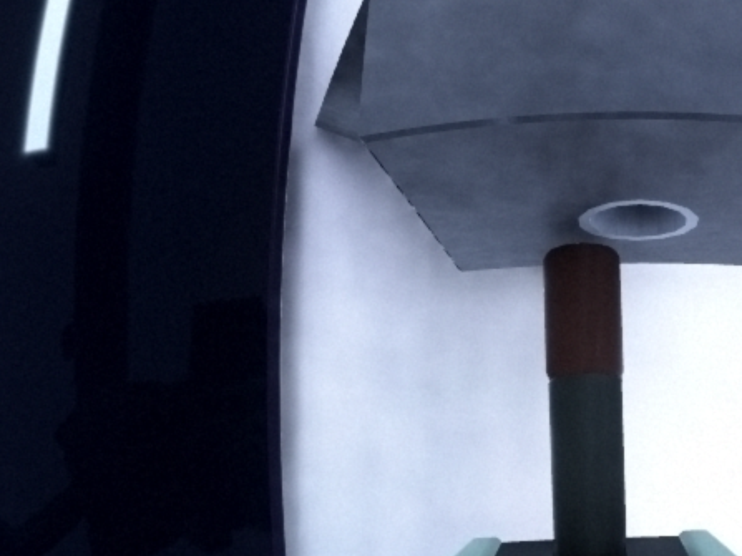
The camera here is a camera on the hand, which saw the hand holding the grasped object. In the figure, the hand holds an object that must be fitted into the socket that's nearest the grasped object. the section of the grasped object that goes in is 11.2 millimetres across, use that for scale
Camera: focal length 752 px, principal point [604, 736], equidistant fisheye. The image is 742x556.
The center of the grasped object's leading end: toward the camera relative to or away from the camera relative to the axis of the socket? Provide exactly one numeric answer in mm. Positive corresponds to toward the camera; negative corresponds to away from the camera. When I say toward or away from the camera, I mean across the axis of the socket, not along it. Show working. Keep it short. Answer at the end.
Leading end at [581, 251], socket at [638, 221]
Gap along the axis ≈ 2.6 mm
Pushed straight in, it lands at [581, 235]
Its miss has a component of 13.4 px away from the camera
Scale that way ≈ 2.32 px/mm
Offset = 13.4 / 2.32 = 5.8 mm
So: -5.8
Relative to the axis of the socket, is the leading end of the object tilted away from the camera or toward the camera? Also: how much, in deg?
away, 1°
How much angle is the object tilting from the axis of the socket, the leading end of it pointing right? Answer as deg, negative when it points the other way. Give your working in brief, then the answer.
Leading end at [581, 251]
30 mm back along its center line: [587, 447]
If it were straight, that would be at [584, 448]
The difference has a component of 2.8 px right
At about 7.03 px/mm, that's 2.8 / 7.03 = 0.4 mm
Its rear end leans asin(0.4 / 30) = 1° that way, so its leading end points left
So: -1
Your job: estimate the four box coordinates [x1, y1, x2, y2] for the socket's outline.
[590, 204, 686, 236]
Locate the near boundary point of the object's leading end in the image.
[579, 238]
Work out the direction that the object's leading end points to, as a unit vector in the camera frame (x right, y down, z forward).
[-0.03, -0.96, -0.29]
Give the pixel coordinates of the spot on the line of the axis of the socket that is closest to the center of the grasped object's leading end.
[638, 238]
